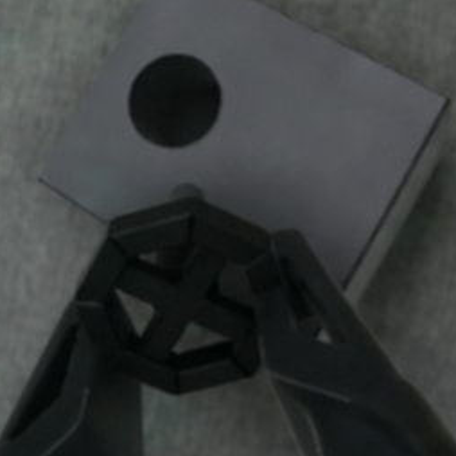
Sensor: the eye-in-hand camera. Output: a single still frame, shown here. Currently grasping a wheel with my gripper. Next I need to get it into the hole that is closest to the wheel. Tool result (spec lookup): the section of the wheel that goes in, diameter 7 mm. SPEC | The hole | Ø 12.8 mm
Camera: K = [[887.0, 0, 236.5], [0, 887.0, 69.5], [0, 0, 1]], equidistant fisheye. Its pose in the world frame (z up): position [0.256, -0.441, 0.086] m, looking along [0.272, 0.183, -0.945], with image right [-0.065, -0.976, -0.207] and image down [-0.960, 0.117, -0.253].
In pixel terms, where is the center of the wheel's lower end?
[187, 191]
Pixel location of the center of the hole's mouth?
[174, 100]
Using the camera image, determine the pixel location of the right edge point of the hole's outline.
[221, 98]
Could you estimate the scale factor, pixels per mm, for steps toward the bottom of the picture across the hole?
7.4
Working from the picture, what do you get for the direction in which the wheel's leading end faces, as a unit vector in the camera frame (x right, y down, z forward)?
[-0.04, -0.29, 0.95]
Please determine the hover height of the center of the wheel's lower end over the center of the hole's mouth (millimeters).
3.3
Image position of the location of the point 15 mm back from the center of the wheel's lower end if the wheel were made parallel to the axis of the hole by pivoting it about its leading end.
[151, 174]
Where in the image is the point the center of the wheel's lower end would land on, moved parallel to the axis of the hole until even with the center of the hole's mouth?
[193, 194]
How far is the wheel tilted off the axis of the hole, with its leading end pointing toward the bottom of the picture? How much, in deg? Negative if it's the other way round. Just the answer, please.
-32
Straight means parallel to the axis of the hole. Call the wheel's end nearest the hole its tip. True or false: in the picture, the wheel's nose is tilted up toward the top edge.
True
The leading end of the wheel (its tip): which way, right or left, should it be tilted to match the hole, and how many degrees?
Right, 12°
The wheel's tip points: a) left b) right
a
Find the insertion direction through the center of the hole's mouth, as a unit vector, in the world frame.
[0.00, 0.00, -1.00]
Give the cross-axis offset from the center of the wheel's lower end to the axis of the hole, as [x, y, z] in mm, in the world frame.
[12.7, 2.0, 0.0]
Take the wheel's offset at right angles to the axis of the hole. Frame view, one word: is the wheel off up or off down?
down
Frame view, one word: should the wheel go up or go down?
up
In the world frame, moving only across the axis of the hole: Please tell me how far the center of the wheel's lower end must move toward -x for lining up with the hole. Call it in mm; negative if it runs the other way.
-12.7
